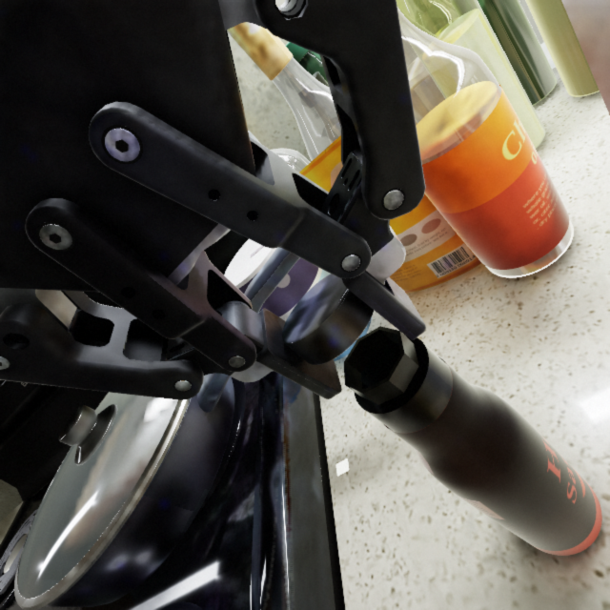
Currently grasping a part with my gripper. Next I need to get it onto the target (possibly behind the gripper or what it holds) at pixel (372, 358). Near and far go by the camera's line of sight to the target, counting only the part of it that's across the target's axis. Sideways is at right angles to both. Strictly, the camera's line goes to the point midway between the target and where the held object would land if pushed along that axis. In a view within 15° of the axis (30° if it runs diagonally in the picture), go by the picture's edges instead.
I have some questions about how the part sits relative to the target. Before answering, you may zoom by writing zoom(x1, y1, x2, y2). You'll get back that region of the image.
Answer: zoom(240, 230, 440, 430)
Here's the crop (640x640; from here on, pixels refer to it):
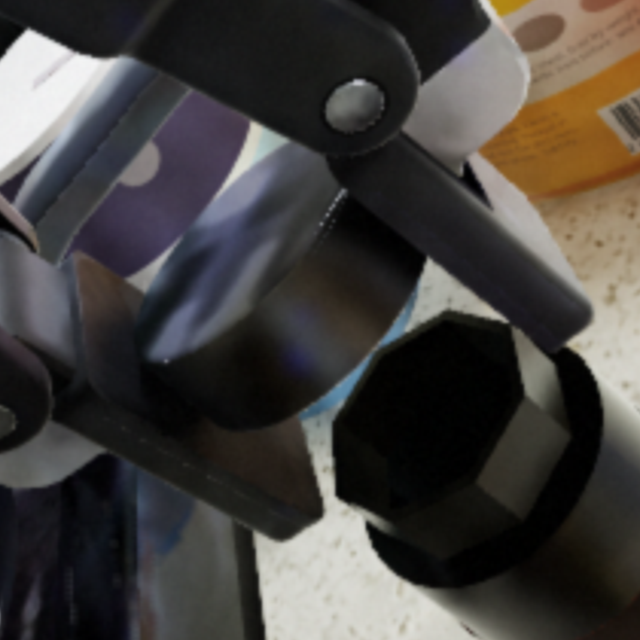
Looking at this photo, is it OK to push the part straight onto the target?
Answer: Not yet. Tilt the part's tail end 2° down in the image and 9° towards the camera, pivoting on its leading end. Shift the part 4.2 mm towards the camera. Then slide it straight on.
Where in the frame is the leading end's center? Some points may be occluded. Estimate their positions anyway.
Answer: x=317, y=312
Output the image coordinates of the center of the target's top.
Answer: x=421, y=410
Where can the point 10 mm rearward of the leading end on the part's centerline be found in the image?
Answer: x=253, y=253
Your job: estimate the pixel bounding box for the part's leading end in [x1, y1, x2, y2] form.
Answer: [210, 197, 436, 437]
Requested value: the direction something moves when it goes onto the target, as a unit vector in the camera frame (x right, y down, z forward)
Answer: [0.69, 0.57, 0.46]
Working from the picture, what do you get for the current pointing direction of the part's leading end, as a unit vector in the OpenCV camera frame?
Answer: [0.70, 0.64, 0.32]
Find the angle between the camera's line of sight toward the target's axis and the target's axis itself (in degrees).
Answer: 51°
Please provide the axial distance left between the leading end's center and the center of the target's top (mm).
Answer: 15.9 mm
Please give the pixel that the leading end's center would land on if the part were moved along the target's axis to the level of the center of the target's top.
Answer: x=408, y=388
